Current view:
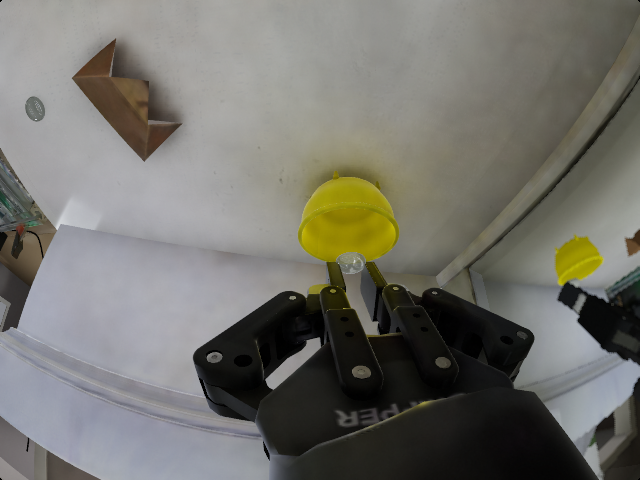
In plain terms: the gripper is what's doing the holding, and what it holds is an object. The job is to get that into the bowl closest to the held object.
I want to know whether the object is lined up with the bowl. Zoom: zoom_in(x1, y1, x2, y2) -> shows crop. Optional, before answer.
zoom_in(270, 150, 440, 320)
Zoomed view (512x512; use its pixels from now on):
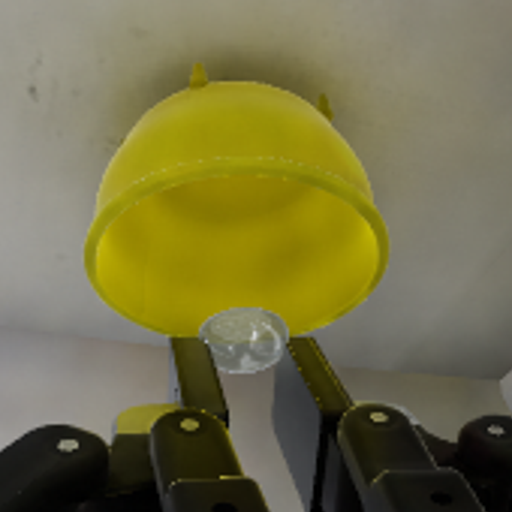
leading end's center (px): [242, 324]
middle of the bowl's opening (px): [236, 270]
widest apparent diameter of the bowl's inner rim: 281 px
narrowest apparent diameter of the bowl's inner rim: 163 px
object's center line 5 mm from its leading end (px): [244, 346]
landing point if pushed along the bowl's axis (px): [242, 312]
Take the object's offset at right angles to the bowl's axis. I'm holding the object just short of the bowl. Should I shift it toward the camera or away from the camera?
I should shift it toward the camera.
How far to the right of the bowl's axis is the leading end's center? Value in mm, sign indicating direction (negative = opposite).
0.8
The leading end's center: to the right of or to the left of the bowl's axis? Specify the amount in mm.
0.8 mm right
